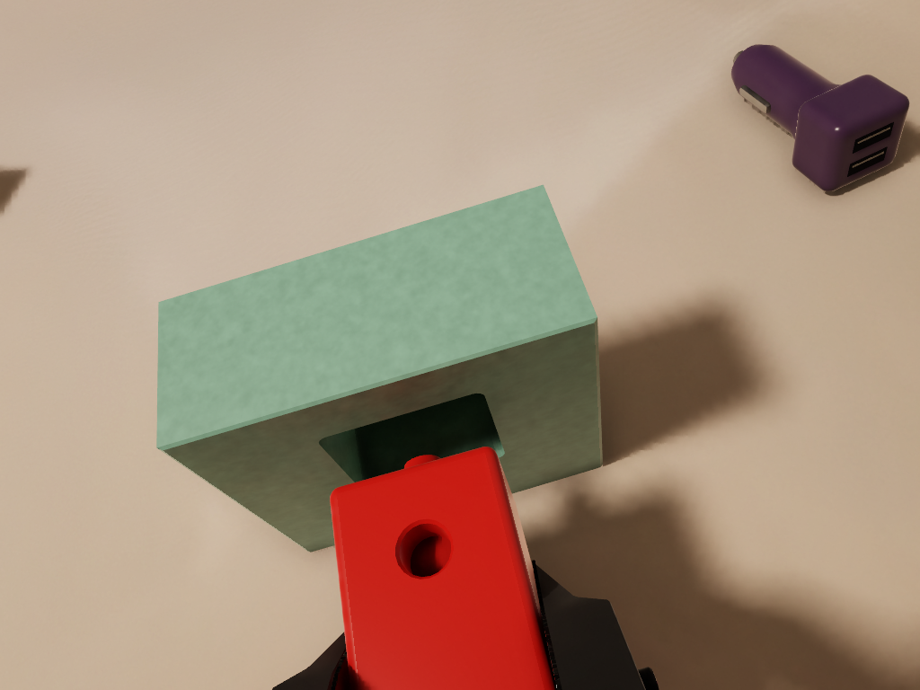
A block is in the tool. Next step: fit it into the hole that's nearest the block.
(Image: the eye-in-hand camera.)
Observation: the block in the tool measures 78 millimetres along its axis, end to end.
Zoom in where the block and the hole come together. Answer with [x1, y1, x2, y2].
[210, 280, 620, 690]
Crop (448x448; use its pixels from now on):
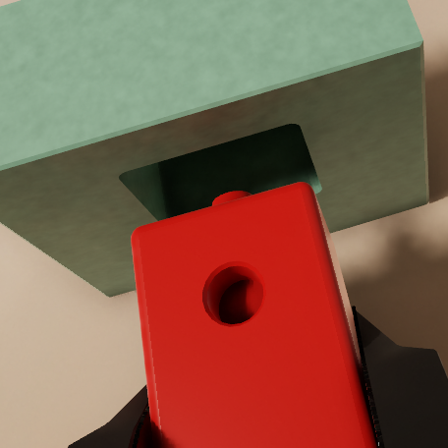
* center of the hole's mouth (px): (228, 184)
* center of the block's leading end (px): (231, 196)
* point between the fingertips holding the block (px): (268, 340)
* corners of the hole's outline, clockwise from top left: (115, 174), (298, 121), (323, 192), (171, 235)
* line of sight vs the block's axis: 65°
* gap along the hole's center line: 0.0040 m
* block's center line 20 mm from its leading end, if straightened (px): (251, 289)
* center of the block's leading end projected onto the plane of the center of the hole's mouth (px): (228, 179)

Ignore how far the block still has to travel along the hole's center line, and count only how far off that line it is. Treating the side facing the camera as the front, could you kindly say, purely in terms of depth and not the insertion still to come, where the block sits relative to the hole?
In front of it

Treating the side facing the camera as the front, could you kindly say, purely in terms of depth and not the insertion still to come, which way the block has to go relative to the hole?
Toward the back

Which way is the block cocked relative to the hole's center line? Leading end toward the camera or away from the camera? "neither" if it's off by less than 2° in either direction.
neither
